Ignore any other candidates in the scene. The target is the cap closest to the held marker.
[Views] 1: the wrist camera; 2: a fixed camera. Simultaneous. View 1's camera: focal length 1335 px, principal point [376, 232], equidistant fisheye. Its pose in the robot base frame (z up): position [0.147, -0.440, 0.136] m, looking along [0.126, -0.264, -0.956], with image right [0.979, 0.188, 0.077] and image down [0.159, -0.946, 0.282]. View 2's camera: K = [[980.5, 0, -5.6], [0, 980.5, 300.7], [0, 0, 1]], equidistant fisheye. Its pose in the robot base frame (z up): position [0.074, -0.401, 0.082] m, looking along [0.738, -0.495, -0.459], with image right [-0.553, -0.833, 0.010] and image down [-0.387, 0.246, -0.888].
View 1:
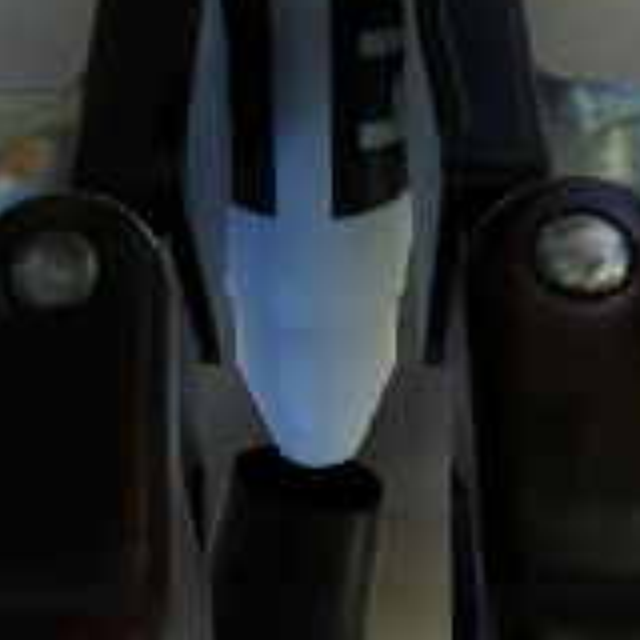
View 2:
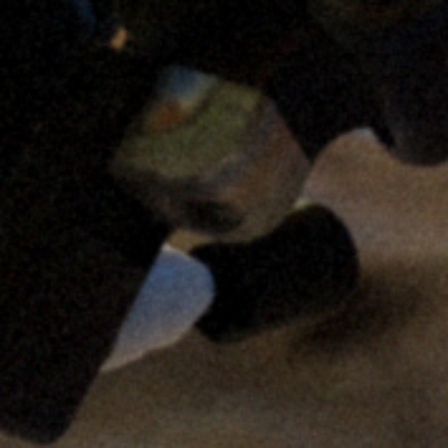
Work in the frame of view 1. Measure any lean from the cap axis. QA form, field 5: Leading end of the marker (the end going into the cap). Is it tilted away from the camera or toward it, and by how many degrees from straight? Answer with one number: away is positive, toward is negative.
15°
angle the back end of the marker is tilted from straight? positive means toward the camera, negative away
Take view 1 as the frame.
+15°
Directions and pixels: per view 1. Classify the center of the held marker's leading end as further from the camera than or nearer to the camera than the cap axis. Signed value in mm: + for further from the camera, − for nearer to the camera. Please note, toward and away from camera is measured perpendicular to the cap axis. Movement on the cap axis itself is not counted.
-3
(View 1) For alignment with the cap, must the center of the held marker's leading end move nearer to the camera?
No
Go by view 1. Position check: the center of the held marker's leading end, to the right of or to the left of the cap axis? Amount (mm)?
0 mm
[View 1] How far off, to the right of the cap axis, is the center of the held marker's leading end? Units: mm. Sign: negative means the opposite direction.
0
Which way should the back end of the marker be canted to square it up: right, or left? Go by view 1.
It should be canted right.
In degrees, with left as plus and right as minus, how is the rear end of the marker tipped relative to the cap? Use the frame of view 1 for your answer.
+10°
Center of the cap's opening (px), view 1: [308, 478]
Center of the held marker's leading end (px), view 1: [318, 439]
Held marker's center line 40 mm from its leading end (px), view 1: [310, 44]
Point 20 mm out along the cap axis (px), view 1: [344, 288]
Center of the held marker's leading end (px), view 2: [190, 287]
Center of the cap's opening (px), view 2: [215, 294]
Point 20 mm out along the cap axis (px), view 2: [111, 331]
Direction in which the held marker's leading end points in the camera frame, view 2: [0.68, -0.10, 0.72]
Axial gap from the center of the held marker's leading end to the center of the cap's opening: 6 mm
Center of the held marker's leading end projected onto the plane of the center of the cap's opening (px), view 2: [217, 278]
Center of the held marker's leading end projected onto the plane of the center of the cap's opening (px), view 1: [308, 490]
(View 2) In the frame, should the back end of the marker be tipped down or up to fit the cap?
down
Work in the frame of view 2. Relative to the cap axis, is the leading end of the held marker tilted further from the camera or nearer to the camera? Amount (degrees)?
Further, 18 degrees
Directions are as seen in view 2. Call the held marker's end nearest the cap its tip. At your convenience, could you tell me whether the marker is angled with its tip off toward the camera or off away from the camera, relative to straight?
Away
